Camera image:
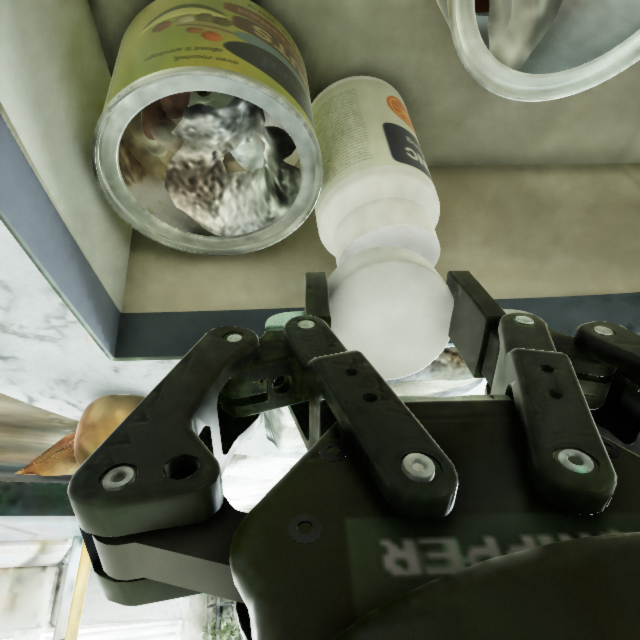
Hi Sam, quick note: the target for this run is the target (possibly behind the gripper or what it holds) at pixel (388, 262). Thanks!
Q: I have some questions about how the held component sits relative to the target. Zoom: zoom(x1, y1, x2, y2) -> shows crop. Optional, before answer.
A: zoom(210, 180, 470, 440)
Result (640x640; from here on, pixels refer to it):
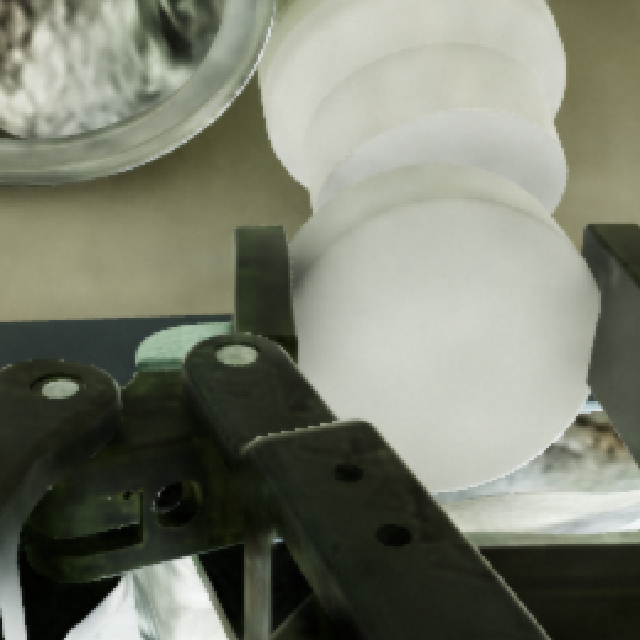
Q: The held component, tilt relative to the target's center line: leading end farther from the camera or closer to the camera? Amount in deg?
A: farther, 29°
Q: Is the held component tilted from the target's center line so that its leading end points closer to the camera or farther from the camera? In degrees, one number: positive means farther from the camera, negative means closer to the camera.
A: 29
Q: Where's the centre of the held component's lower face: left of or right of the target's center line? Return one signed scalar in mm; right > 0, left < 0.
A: -6.5
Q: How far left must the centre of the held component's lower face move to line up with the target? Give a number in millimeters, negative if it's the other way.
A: -6.5
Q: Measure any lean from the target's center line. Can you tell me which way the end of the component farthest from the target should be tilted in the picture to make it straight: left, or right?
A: Left
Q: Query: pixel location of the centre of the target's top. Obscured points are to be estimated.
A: [440, 202]
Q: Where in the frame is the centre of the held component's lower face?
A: [422, 310]
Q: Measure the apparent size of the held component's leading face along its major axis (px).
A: 311 px
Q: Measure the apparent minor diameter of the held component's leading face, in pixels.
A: 272 px
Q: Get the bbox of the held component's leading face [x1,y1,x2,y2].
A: [269, 162, 575, 441]
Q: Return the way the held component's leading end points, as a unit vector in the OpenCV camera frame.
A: [-0.05, -0.45, 0.89]
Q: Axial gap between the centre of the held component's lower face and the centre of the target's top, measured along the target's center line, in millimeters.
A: 19.6 mm
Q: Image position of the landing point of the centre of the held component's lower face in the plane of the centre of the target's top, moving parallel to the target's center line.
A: [400, 212]
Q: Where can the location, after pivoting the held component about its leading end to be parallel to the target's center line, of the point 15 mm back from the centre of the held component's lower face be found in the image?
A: [441, 393]
